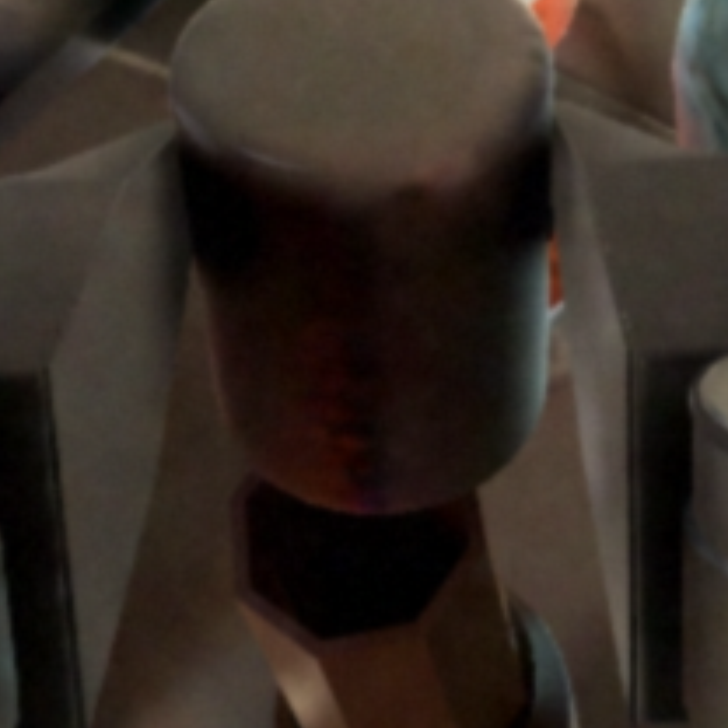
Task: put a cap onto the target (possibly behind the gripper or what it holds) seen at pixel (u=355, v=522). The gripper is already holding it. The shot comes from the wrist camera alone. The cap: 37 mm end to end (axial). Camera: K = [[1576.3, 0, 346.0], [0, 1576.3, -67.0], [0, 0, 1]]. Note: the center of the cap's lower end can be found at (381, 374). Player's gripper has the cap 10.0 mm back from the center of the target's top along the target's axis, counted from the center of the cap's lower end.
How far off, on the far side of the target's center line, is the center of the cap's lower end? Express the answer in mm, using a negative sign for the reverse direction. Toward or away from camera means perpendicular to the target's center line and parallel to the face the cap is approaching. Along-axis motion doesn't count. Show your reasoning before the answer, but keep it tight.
Leading end at (381, 374), target at (355, 522)
Gap along the axis ≈ 10.0 mm
Pushed straight on, it lands at (398, 432)
Its miss has a component of 69.4 px further from the camera
Scale that way ≈ 10.12 px/mm
Offset = 69.4 / 10.12 = 6.9 mm
Answer: 6.9
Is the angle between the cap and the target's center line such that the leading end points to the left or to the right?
left
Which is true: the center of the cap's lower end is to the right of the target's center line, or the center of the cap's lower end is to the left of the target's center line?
right
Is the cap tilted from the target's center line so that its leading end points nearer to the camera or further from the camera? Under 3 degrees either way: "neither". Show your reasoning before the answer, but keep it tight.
Leading end at (381, 374)
30 mm back along its center line: (358, 117)
If it were straight, that would be at (316, 163)
The difference has a component of 34.6 px further from the camera
At about 9.98 px/mm, that's 34.6 / 9.98 = 3.5 mm
Its rear end leans asin(3.5 / 30) = 7° that way, so its leading end points nearer to the camera
Answer: nearer
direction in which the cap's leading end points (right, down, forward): [0.07, 0.82, 0.56]
